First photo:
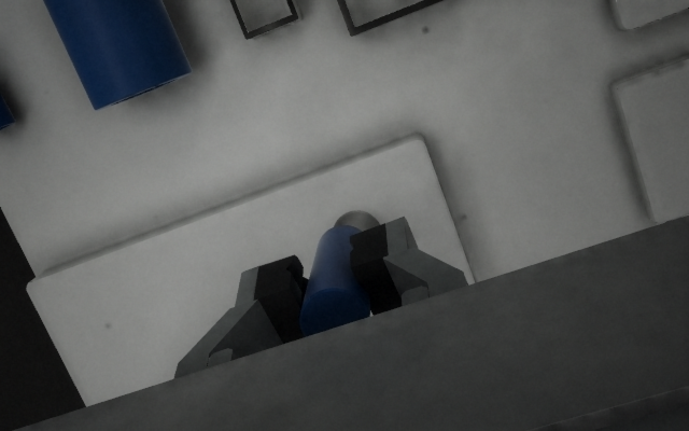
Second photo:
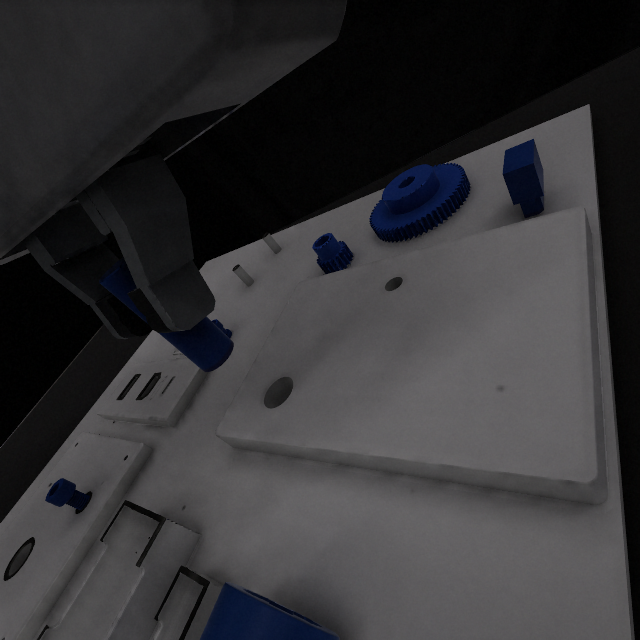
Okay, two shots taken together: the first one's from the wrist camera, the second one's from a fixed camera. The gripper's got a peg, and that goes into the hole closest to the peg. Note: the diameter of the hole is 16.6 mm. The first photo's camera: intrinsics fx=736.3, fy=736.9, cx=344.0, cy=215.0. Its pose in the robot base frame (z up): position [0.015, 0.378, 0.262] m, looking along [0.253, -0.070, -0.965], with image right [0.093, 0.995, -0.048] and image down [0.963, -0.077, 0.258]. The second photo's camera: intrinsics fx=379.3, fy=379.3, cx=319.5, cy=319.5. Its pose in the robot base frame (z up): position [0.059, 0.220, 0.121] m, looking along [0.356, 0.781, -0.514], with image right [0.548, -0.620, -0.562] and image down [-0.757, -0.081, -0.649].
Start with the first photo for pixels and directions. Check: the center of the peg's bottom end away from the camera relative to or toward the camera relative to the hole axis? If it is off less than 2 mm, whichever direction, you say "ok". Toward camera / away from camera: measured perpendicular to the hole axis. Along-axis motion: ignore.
toward
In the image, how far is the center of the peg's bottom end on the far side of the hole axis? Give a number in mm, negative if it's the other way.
-5.0
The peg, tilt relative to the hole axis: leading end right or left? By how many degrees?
0 deg
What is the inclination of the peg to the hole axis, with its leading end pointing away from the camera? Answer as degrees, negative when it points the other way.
-1
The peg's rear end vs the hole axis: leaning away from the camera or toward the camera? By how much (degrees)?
1 deg away
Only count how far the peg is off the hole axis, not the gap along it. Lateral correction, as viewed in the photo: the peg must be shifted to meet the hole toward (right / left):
Right
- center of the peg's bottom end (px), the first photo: (344, 250)
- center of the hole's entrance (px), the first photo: (357, 234)
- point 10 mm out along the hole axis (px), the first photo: (356, 243)
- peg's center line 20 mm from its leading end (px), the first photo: (341, 275)
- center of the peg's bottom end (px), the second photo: (218, 356)
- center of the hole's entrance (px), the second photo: (278, 392)
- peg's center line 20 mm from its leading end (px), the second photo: (182, 323)
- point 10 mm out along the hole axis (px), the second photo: (264, 379)
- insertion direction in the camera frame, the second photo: [0.56, 0.65, 0.51]
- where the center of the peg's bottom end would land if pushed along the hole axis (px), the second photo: (273, 403)
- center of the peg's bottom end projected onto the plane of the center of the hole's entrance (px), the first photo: (349, 219)
